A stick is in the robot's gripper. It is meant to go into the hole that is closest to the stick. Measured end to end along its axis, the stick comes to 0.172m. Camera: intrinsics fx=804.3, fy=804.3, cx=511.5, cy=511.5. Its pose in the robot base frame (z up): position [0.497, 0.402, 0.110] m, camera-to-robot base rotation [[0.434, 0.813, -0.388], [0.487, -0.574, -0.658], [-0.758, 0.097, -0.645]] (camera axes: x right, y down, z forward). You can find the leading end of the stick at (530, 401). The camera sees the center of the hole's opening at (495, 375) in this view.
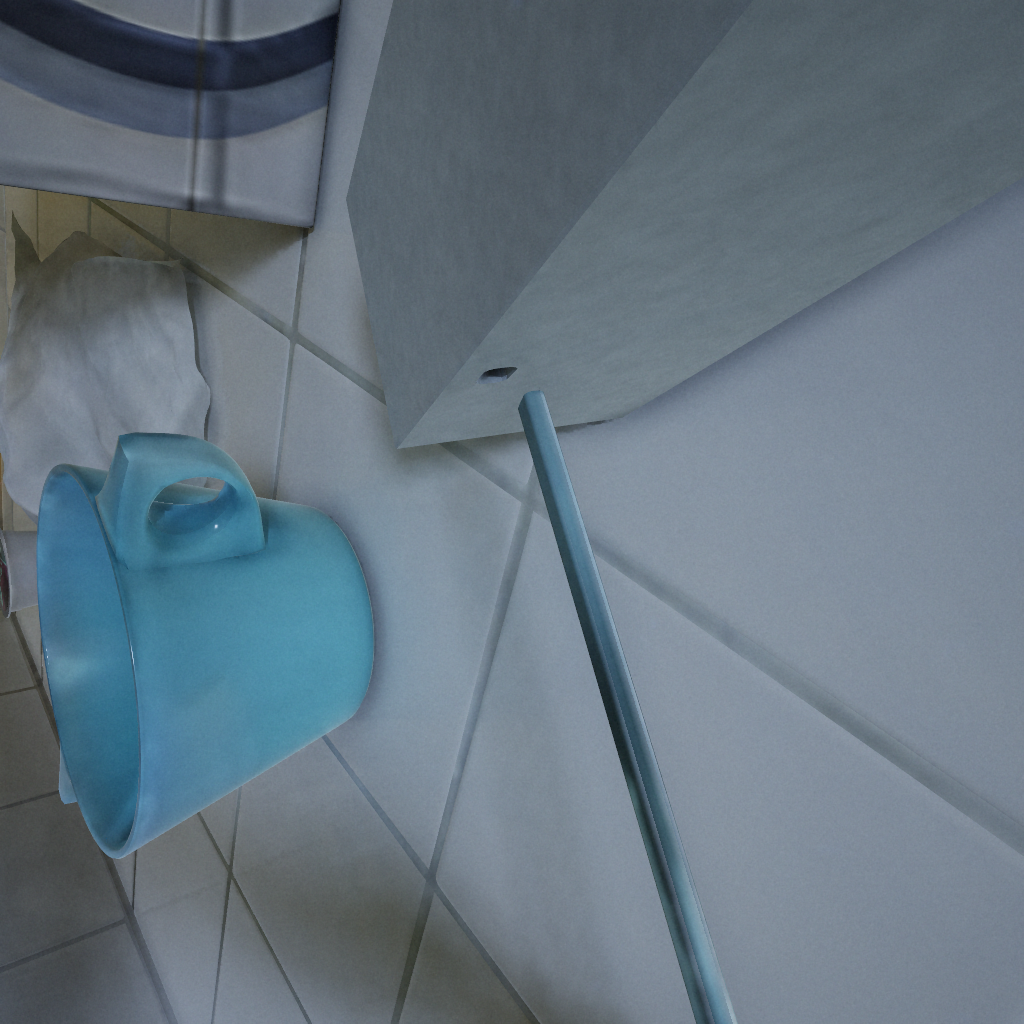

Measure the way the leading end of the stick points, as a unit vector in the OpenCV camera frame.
[-0.24, -0.89, 0.38]

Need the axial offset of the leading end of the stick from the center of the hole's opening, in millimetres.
5 mm

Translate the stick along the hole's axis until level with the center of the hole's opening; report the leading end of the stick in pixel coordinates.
(522, 362)

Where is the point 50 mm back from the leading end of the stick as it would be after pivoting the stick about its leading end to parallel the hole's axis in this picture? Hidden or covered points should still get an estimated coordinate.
(622, 825)

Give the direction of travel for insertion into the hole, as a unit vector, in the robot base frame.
[-0.92, 0.40, 0.00]

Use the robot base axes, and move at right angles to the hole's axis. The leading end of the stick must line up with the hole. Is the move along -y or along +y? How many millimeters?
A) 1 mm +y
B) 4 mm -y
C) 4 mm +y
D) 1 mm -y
B

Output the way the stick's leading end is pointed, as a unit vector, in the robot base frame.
[-0.98, 0.15, -0.15]

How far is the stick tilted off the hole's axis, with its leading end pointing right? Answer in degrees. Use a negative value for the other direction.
-3.6

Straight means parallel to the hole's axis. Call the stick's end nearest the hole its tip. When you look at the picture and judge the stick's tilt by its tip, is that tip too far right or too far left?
The tip is too far left.

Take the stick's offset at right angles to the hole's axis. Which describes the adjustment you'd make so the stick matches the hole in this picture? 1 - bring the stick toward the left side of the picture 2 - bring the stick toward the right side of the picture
1

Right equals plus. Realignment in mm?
-3 mm

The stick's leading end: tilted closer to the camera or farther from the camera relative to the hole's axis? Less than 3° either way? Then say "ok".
farther

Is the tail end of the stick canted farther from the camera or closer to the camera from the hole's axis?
closer

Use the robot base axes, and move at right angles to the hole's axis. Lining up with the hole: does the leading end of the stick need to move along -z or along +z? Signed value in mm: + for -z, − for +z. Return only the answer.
0

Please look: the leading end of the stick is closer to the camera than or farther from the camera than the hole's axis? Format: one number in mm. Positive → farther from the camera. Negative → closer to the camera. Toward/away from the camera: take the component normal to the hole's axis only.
-3

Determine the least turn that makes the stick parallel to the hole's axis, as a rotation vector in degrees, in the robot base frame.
[3, 8, -15]
